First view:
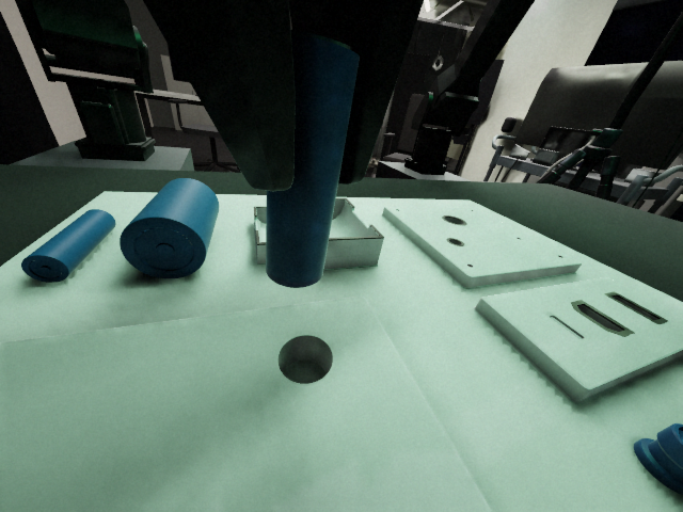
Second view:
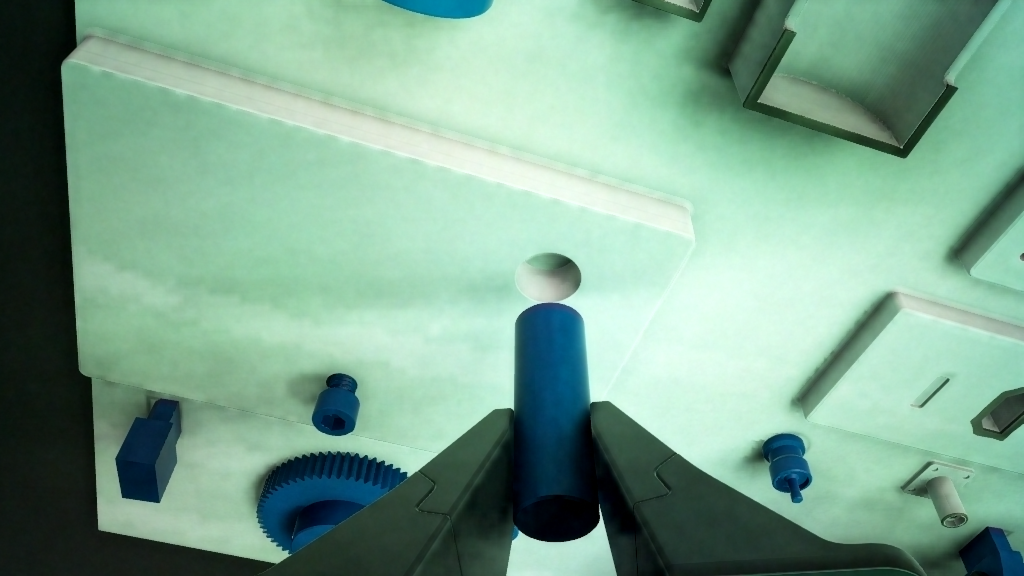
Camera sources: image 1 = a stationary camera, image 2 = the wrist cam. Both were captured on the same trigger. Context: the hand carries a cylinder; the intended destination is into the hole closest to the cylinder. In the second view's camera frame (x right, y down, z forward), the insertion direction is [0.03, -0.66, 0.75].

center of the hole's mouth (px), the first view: (305, 357)
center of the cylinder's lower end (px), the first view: (295, 270)
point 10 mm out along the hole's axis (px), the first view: (307, 335)
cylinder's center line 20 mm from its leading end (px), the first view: (301, 203)
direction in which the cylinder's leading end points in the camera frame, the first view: [-0.17, 0.83, 0.53]
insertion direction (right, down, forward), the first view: [-0.14, 0.84, 0.52]
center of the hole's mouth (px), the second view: (548, 278)
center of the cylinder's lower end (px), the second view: (549, 326)
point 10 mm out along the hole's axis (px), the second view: (548, 304)
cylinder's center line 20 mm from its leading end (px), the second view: (552, 395)
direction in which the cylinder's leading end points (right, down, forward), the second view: [0.01, -0.68, 0.73]
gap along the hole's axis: 27 mm
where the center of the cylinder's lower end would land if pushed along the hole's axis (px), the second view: (549, 250)
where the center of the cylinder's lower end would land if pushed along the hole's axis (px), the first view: (292, 335)
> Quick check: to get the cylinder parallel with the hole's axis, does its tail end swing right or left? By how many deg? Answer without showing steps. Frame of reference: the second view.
1 degree left
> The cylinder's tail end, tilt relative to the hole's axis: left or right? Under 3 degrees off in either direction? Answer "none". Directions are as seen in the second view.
none
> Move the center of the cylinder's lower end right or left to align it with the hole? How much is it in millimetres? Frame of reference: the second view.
0 mm
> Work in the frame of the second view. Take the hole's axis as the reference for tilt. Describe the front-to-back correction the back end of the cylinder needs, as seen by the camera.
Leaning toward the camera
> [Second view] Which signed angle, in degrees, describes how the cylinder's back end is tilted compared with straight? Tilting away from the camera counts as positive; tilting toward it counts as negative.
+2°
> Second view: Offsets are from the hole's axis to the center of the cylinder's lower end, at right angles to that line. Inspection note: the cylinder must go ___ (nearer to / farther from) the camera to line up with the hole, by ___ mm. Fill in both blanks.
Farther from, 9 mm
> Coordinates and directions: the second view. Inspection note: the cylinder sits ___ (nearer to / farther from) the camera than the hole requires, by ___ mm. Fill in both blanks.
Nearer to, 9 mm
